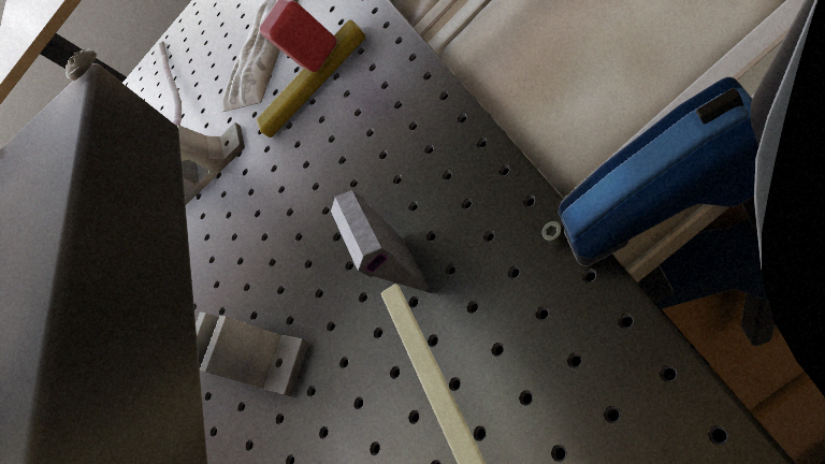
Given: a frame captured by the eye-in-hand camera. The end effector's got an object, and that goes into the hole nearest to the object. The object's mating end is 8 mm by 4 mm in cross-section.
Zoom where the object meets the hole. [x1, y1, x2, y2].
[340, 220, 480, 360]
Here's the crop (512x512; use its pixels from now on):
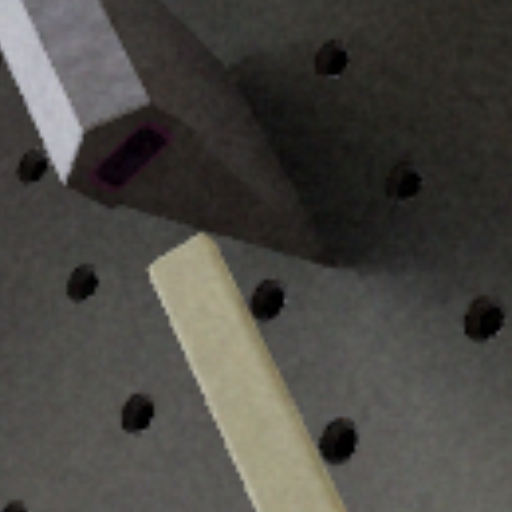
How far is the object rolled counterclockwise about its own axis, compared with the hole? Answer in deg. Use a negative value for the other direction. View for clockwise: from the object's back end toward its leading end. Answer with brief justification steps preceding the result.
Across its leading end, its midline runs from (151, 273) to (210, 235)
Matched to the hole, that would run from (156, 277) to (205, 231)
So it's rolled about 15° clockwise
Answer: -15
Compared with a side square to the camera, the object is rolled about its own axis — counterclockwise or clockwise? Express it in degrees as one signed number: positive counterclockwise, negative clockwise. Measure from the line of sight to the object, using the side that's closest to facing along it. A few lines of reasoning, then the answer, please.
Across its leading end, its midline runs from (151, 273) to (210, 235)
Square to the camera, that would run from (148, 269) to (212, 239)
So it's rolled about 11° counterclockwise
Answer: 11
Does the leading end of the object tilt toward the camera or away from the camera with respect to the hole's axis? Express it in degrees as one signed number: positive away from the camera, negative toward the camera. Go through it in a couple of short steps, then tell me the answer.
Leading end at (180, 254)
30 mm back along its center line: (275, 456)
If it were straight, that would be at (280, 457)
The difference has a component of 2.8 px toward the camera
At about 5.34 px/mm, that's 2.8 / 5.34 = 0.5 mm
Its back end leans asin(0.5 / 30) = 1° that way, so its leading end points away from the camera
Answer: 1
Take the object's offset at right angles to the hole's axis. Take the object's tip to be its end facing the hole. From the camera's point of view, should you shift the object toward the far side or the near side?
The far side
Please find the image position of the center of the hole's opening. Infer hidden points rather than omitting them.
(130, 157)
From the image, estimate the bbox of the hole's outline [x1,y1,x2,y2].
[91, 124, 170, 188]
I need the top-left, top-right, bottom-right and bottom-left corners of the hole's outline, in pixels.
(91, 174), (143, 124), (170, 140), (118, 188)
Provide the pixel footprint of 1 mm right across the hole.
8.3
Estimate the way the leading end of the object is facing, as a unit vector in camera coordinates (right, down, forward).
[-0.35, -0.63, 0.69]
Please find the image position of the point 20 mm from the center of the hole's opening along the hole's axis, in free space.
(187, 273)
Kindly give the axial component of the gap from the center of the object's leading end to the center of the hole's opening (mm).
21.2
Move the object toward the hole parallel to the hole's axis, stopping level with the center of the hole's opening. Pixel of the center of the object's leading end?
(119, 130)
